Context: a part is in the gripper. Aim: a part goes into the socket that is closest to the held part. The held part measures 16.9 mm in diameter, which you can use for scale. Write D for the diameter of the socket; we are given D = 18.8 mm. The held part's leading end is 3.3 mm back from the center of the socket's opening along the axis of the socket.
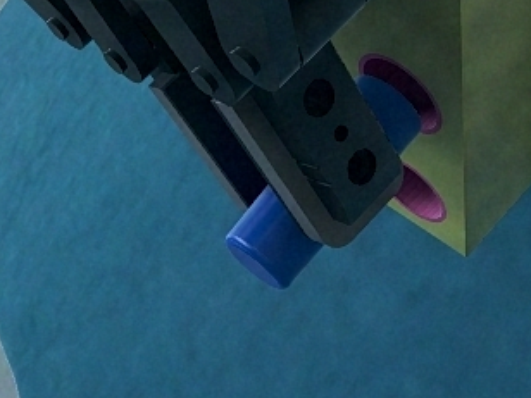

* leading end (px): [387, 104]
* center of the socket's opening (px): [399, 94]
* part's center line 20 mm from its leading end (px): [326, 177]
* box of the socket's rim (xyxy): [363, 58, 436, 129]
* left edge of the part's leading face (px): [355, 76]
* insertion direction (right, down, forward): [0.67, -0.68, 0.29]
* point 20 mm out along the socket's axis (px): [334, 161]
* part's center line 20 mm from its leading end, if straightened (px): [322, 171]
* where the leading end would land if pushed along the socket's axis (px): [398, 93]
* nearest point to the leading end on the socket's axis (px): [389, 105]

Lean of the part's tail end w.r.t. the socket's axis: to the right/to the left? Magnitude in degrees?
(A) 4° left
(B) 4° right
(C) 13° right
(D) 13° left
B

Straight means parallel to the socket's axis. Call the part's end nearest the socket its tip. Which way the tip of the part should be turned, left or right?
It should be turned to the right.

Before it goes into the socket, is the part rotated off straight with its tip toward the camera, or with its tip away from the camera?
It's rotated with its tip toward the camera.

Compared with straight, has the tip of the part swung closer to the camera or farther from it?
closer
